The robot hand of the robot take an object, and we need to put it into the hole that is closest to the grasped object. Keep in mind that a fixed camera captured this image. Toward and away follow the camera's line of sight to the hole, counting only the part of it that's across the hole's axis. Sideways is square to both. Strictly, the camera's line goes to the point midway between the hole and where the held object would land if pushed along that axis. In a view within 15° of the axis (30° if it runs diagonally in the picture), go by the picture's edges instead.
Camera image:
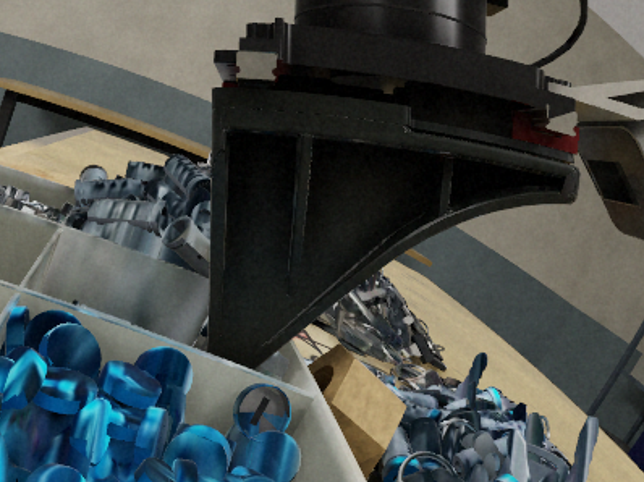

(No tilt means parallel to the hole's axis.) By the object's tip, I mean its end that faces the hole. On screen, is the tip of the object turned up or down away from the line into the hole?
up
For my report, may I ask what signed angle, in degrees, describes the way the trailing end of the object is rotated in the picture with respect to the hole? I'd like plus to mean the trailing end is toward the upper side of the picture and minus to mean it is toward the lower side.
-10°
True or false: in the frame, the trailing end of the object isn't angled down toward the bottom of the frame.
False
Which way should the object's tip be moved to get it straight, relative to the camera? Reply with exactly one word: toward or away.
away
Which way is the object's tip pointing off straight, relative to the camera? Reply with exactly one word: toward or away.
toward
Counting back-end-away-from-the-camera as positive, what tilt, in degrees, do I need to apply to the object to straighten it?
-10 degrees
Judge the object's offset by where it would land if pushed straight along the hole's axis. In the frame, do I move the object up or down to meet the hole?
up
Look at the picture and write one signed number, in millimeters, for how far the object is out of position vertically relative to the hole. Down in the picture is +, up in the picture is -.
+6 mm
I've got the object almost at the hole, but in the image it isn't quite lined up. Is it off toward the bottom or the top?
bottom
